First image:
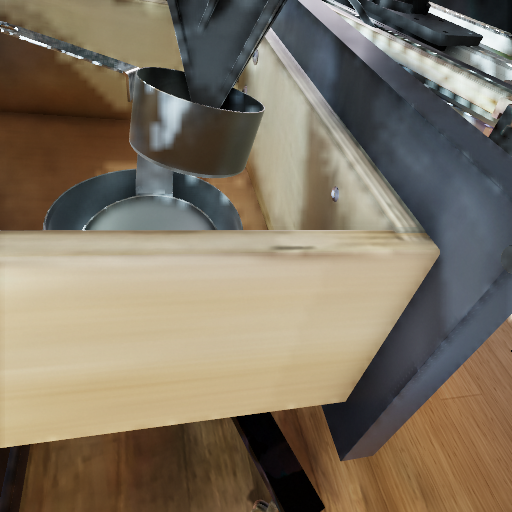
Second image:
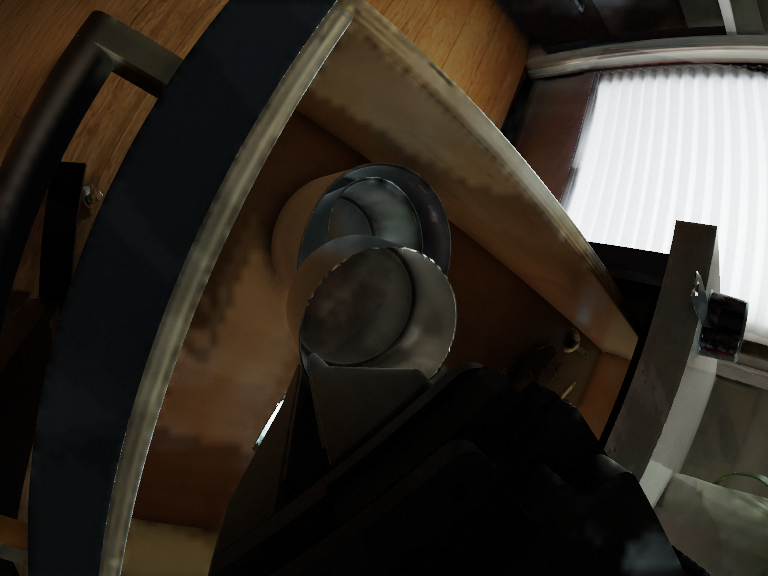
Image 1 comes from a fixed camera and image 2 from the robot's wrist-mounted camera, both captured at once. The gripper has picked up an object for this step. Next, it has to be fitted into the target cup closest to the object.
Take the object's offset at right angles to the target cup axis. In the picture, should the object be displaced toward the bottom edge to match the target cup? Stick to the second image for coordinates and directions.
No

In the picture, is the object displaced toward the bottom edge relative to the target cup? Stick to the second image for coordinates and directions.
Yes

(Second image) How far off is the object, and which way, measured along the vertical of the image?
22.1 mm toward the bottom

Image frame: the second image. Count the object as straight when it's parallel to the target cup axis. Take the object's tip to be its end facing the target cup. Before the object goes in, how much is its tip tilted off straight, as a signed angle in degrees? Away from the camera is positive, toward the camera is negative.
+11°

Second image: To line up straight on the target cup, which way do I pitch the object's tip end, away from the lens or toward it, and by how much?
Toward the lens, 11°

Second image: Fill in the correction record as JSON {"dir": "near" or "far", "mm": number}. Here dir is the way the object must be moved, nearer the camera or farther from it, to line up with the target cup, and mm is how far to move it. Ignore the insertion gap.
{"dir": "far", "mm": 20.1}

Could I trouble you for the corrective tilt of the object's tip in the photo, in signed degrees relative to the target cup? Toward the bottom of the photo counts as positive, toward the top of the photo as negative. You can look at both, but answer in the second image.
+7°
